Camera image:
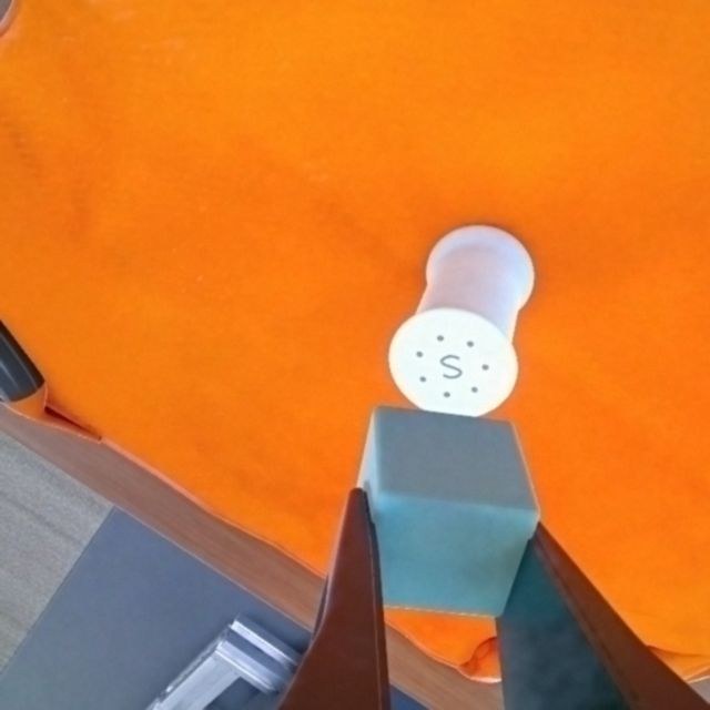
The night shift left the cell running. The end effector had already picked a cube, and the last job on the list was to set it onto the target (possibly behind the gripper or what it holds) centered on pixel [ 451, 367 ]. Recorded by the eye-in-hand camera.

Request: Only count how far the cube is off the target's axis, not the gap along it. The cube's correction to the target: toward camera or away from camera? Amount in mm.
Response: Away from camera, 9.6 mm.

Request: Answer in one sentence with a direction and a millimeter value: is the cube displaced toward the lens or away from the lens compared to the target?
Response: It is displaced 9.6 mm toward the lens.

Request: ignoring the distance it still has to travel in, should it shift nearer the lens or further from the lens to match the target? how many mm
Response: further from the lens, 9.6 mm

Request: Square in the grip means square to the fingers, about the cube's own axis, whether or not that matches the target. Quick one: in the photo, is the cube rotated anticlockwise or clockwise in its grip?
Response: It's rotated clockwise in its grip.

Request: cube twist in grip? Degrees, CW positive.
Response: +2°

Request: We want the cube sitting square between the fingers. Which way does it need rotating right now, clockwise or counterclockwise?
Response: It needs rotating counterclockwise, by 2°.

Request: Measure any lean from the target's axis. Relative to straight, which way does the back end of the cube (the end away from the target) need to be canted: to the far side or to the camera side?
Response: Far side

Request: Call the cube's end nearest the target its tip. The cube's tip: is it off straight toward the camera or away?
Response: Away, by 3°.

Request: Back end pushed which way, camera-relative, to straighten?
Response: Away from the camera.

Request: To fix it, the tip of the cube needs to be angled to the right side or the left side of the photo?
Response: It needs to be angled to the right side.

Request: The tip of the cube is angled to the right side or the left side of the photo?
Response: It is angled to the left side.

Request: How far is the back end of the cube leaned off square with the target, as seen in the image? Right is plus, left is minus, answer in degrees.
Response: 15°

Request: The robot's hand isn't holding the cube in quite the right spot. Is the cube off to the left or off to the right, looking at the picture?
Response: It's off to the right.

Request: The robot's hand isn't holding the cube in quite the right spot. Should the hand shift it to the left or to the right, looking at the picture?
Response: It should shift it to the left.
